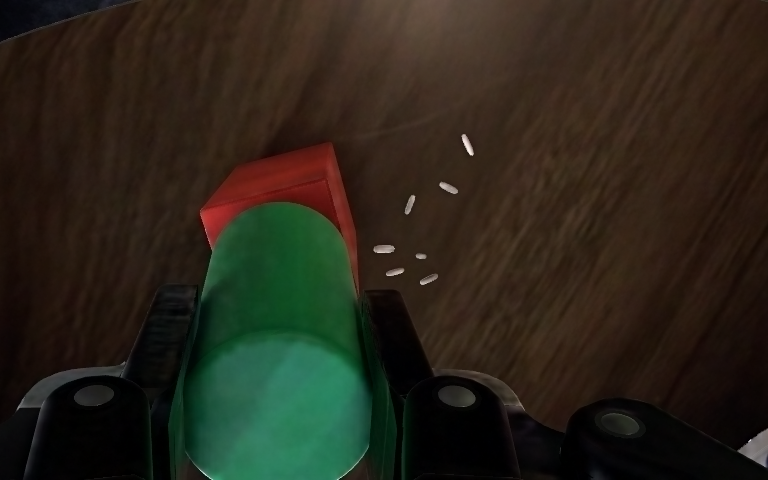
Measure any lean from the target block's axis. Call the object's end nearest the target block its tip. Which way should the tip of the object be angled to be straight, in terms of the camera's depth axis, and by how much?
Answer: Away from the camera, 5.3°
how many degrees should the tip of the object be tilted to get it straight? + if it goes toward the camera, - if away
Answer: -5.3°
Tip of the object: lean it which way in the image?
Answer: Right
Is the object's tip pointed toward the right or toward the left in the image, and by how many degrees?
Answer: Toward the left, 5.7°
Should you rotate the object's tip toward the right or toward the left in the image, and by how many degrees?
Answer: Toward the right, 5.7°
